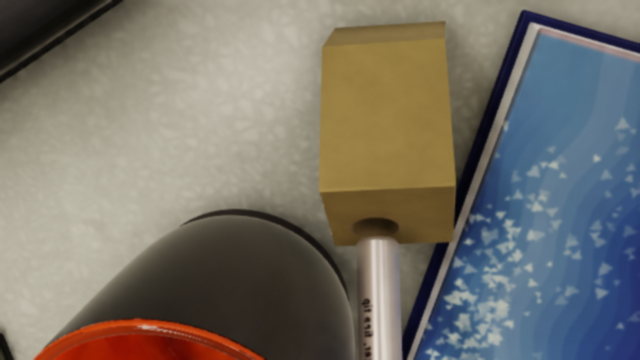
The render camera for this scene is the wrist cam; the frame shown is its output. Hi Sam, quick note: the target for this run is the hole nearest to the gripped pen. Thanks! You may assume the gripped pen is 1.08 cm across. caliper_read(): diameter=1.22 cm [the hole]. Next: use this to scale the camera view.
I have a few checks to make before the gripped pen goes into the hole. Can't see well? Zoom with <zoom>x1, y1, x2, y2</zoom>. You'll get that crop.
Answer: <zoom>270, 140, 490, 360</zoom>
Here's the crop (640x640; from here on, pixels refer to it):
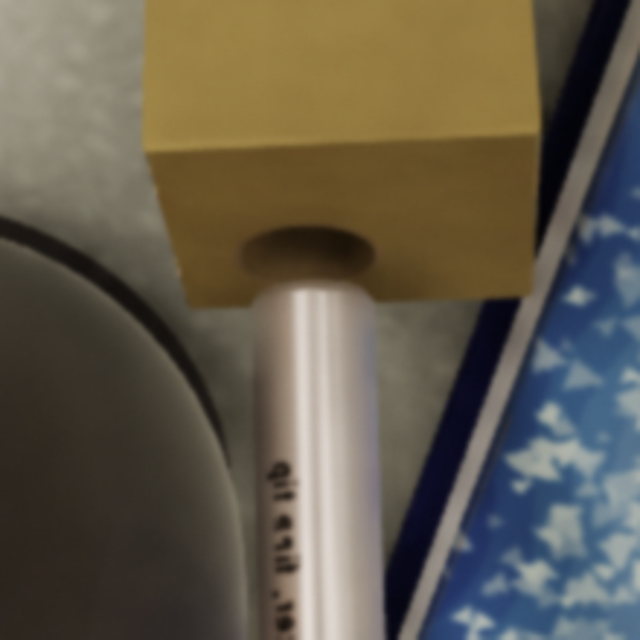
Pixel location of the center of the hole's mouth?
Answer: [307, 256]
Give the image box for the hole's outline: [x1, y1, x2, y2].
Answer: [238, 226, 375, 284]
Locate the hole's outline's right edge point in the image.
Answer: [375, 255]
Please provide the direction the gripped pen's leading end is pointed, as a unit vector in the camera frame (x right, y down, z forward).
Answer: [0.00, -0.95, 0.32]
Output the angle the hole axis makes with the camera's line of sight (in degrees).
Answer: 65°
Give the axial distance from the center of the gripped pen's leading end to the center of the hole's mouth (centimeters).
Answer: 0.3 cm
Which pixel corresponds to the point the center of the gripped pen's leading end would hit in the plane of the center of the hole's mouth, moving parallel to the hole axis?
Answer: [311, 257]
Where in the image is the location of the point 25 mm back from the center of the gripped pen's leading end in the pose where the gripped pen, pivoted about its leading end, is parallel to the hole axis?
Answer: [317, 566]
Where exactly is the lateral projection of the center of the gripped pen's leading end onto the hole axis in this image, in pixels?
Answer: [307, 291]
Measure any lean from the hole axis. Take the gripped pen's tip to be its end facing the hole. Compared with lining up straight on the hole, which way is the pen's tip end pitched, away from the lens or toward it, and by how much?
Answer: Toward the lens, 10°
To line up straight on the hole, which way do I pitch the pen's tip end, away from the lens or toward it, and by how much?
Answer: Away from the lens, 10°
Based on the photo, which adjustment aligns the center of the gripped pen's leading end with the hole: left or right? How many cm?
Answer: 0.0 cm
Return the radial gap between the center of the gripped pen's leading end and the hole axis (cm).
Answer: 0.1 cm
